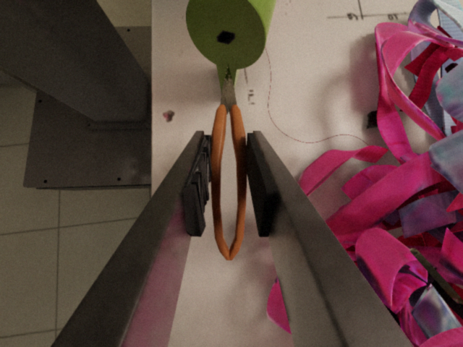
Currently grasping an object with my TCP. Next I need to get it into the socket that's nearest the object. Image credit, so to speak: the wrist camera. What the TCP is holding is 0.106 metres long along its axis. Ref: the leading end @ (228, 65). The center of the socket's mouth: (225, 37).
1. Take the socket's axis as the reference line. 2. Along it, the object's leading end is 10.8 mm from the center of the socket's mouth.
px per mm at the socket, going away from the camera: 1.6
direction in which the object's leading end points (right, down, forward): [-0.01, -0.99, 0.14]
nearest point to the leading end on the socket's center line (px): (220, 54)
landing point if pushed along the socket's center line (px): (232, 49)

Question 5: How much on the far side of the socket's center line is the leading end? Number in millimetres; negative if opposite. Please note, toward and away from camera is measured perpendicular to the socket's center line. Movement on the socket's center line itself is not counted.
4.9

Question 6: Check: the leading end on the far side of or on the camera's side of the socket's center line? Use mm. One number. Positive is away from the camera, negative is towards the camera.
4.9
